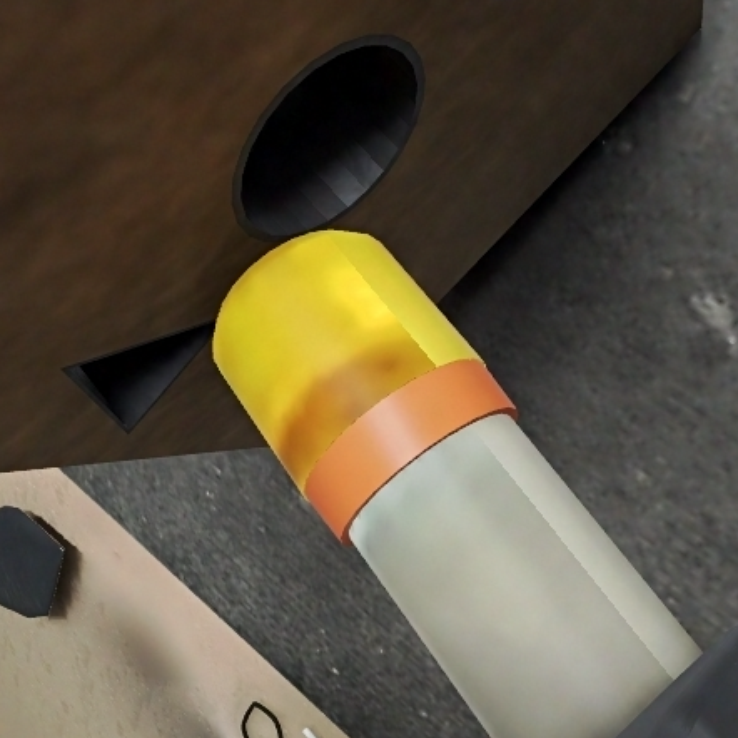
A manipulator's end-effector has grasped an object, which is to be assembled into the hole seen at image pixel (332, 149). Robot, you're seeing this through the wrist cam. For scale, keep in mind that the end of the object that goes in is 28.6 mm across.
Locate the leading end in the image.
[292, 296]
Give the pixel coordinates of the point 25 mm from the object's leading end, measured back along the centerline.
[396, 432]
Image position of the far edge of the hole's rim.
[362, 194]
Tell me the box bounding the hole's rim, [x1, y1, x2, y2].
[240, 45, 417, 235]
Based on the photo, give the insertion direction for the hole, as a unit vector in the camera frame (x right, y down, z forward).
[-0.65, -0.74, 0.17]
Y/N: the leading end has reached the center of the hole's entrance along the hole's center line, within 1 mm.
No
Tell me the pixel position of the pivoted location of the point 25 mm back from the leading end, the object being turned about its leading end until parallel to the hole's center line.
[407, 427]
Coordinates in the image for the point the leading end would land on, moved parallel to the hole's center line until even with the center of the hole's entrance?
[253, 252]
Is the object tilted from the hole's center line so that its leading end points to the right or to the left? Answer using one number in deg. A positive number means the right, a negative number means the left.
3.2
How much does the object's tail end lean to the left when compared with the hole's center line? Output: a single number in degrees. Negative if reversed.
3.2
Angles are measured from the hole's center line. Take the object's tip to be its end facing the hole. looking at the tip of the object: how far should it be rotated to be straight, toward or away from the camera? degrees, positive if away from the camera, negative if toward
-5.1°
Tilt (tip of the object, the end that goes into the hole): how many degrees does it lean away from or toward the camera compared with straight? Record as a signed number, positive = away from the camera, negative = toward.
5.1°
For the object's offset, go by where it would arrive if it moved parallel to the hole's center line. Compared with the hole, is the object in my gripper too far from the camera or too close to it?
It's too far from the camera.
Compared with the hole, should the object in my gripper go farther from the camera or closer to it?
It should go closer to the camera.
